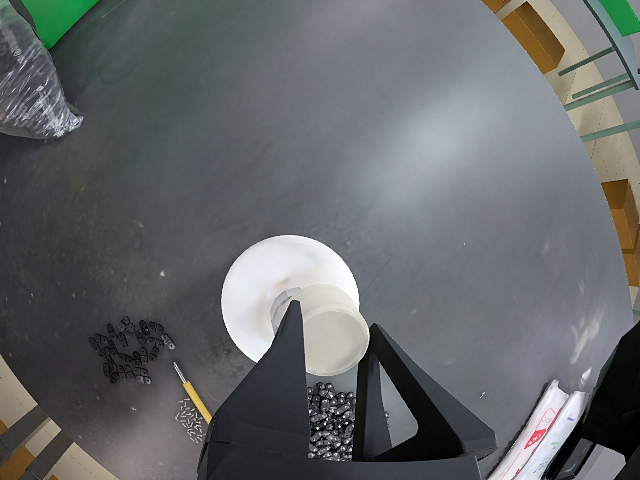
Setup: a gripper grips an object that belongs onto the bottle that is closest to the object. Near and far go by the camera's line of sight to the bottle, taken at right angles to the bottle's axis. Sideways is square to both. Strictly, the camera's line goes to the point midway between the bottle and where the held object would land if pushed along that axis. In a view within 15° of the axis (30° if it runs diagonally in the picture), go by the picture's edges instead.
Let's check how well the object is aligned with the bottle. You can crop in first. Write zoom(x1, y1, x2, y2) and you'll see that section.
zoom(230, 240, 390, 400)
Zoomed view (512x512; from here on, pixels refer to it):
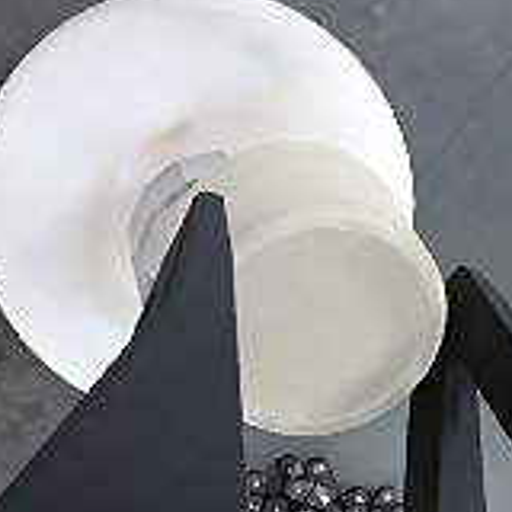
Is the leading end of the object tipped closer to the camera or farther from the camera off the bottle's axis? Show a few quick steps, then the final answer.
Leading end at (289, 257)
20 mm back along its center line: (312, 314)
If it were straight, that would be at (319, 295)
The difference has a component of 12.7 px farther from the camera
At about 6.48 px/mm, that's 12.7 / 6.48 = 2.0 mm
Its tail end leans asin(2.0 / 20) = 6° that way, so its leading end points closer to the camera
Answer: Closer
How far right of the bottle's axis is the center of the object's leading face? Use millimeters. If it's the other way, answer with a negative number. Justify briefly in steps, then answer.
Leading end at (289, 257), bottle at (230, 266)
Gap along the axis ≈ 6.3 mm
Pushed straight on, it lands at (282, 247)
Its miss has a component of 53.8 px right
Scale that way ≈ 5.99 px/mm
Offset = 53.8 / 5.99 = 9.0 mm
Answer: +9.0
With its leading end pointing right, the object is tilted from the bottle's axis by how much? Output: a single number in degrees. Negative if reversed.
+6
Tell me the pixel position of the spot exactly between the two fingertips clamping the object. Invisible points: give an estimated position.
(327, 259)
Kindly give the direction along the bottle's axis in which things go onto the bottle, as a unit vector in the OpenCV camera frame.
[-0.20, 0.00, 0.98]
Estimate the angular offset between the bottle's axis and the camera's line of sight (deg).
18 degrees
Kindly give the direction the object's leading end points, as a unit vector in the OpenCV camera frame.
[-0.16, -0.14, 0.98]
